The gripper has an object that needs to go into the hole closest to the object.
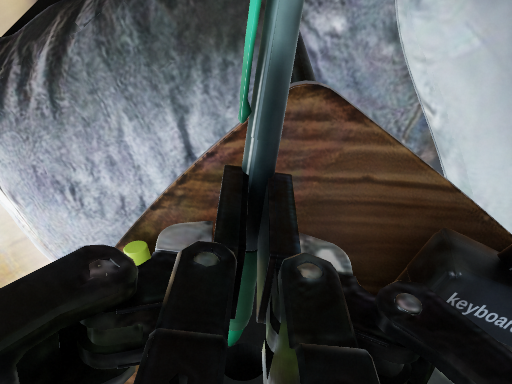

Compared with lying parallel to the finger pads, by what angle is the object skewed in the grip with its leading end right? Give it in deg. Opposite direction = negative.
0
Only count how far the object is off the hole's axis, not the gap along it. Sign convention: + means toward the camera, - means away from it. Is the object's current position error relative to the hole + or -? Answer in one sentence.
The error is -.
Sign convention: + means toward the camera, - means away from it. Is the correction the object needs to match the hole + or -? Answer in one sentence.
The correction is +.
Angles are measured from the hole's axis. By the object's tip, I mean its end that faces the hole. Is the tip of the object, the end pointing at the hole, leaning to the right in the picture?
No
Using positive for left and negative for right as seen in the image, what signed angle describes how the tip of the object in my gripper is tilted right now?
8°
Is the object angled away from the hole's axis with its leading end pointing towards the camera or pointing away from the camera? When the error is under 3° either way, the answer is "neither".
away
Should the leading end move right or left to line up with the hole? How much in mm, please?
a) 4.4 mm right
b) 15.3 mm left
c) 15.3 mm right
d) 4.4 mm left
a
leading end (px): (230, 344)
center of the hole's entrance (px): (243, 361)
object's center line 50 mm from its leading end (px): (248, 231)
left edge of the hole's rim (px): (219, 362)
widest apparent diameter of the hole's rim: 48 px
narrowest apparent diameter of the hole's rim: 37 px
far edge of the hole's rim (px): (242, 343)
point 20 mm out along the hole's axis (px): (241, 316)
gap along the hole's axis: 2.4 mm
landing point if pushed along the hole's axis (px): (230, 349)
